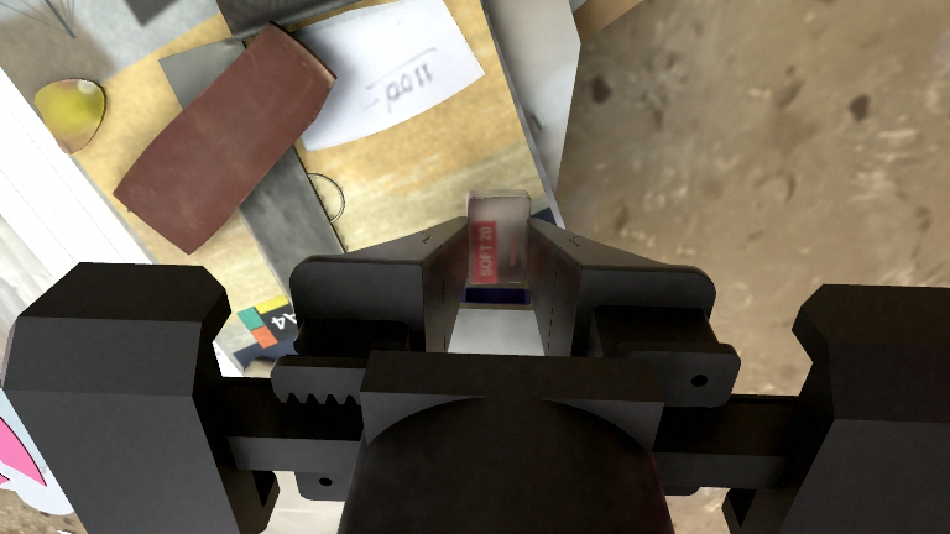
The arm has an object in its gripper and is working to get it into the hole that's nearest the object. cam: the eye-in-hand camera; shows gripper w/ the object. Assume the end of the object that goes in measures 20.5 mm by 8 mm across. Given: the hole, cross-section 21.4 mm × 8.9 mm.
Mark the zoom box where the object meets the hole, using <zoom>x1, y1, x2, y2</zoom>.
<zoom>420, 140, 620, 340</zoom>
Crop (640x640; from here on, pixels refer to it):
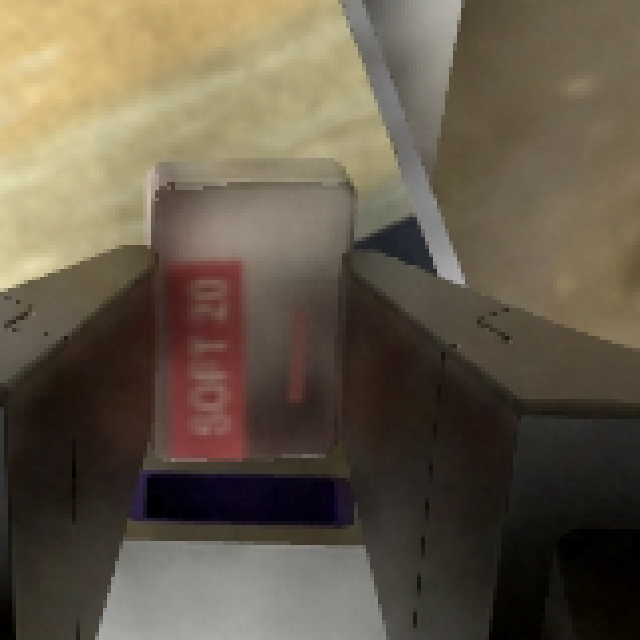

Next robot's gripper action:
Tilt the object's rear end 5 deg to the near side, pivoting on its leading end. Turn it 7 deg clockwise, as seen from its rear end. Then slide it straight in.

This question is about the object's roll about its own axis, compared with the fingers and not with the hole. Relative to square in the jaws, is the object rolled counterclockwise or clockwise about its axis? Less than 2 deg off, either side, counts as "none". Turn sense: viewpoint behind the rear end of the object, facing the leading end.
counterclockwise
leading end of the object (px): (241, 446)
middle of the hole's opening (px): (240, 498)
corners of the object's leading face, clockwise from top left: (145, 432), (326, 427), (338, 460), (152, 466)
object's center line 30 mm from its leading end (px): (250, 185)
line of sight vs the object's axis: 63 deg
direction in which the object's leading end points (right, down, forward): [-0.02, 0.90, 0.44]
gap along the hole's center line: 7 mm
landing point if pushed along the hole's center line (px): (238, 499)
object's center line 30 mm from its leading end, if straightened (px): (251, 195)
